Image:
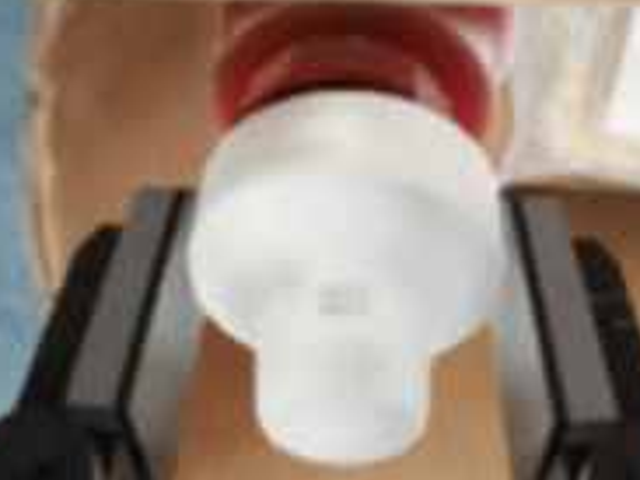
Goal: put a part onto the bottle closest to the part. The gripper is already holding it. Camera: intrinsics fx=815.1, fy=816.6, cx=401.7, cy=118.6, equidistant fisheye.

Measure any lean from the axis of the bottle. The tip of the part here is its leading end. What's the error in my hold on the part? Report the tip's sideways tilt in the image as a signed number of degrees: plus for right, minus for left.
-4°
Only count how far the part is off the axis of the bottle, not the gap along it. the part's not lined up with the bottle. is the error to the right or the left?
to the right
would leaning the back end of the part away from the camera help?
no
